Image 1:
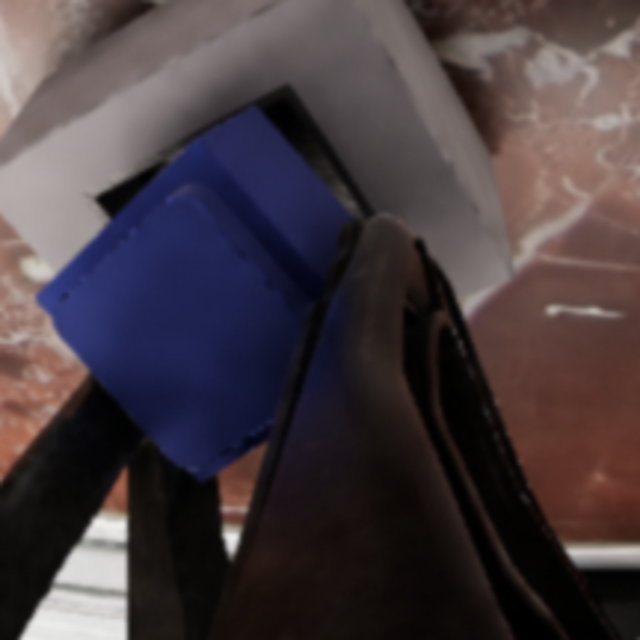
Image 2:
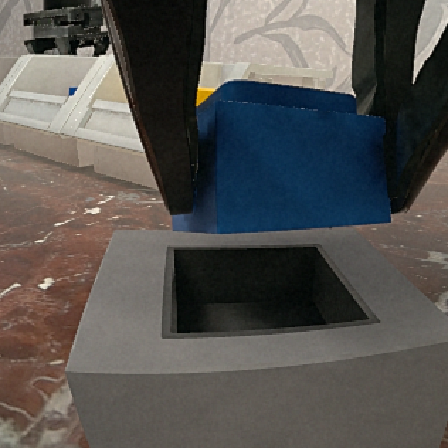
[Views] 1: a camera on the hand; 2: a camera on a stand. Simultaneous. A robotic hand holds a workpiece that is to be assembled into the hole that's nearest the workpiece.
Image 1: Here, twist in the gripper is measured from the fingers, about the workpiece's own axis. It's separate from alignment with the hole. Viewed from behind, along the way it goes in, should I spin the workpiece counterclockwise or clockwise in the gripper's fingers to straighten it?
clockwise
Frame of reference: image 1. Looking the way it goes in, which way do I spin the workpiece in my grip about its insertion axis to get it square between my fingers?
Clockwise
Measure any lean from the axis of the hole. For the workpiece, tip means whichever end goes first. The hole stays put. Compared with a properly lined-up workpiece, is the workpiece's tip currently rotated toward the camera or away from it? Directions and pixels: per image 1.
The tip is rotated 14° away from the camera.
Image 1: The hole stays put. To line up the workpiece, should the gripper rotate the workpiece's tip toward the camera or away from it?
Rotate the tip 14° toward the camera.
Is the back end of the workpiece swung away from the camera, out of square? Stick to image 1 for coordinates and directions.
No
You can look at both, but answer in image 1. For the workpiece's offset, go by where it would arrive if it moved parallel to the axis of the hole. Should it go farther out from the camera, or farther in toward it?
Farther out from the camera, 2.6 mm.
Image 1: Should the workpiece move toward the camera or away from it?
away
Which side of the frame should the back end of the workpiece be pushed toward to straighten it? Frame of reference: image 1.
Right
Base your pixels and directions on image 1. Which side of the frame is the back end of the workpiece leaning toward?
Left
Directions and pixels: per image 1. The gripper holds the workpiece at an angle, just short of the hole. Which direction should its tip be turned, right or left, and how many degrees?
Left, 15 degrees
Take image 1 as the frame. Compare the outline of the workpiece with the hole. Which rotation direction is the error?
Counterclockwise
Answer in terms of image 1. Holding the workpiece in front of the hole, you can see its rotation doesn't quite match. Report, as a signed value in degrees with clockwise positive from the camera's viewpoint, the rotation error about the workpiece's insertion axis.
-15 degrees
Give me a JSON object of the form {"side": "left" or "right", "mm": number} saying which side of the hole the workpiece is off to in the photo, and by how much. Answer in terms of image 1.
{"side": "right", "mm": 1.4}
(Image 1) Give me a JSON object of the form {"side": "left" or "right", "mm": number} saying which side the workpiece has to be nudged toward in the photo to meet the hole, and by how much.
{"side": "left", "mm": 1.4}
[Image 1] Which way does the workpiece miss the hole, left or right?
right
